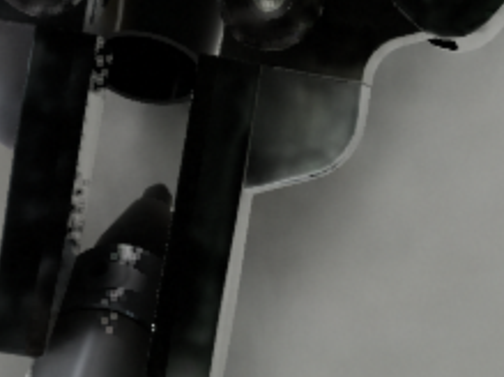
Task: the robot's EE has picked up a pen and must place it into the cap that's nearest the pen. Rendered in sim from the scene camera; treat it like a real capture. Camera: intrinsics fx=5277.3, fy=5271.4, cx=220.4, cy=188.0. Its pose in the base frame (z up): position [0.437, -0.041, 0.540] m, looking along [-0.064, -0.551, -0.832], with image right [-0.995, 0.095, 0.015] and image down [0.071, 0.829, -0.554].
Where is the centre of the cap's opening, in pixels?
(146, 67)

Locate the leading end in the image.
(161, 186)

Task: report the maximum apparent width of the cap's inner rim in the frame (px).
111 px

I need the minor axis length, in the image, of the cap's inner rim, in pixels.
60 px

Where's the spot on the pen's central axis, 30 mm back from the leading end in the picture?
(112, 329)

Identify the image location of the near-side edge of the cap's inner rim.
(153, 37)

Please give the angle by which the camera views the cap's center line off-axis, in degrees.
57 degrees

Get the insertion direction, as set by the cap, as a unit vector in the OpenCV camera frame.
[0.19, -0.82, 0.53]

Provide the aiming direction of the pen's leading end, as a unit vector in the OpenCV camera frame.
[0.18, -0.55, 0.81]

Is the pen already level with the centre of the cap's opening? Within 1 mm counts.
No

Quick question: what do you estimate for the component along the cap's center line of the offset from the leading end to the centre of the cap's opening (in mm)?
17 mm

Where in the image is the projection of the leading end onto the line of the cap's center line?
(118, 179)

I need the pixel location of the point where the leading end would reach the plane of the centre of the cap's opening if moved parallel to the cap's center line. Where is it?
(188, 75)

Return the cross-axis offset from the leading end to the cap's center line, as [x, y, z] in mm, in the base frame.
[5.0, -1.5, 0.0]

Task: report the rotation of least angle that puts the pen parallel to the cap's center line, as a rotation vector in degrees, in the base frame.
[-22, 6, 0]

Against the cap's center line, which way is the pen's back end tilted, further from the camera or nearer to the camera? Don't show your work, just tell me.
Nearer

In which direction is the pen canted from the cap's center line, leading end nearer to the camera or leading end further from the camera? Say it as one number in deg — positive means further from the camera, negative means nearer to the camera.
+22

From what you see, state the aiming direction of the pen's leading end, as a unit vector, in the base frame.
[-0.27, -0.89, -0.37]

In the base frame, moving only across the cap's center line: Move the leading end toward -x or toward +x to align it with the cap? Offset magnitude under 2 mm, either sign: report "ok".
+x

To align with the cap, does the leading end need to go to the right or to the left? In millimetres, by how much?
Left, 5 mm

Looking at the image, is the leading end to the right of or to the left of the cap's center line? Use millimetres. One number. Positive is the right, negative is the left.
+5
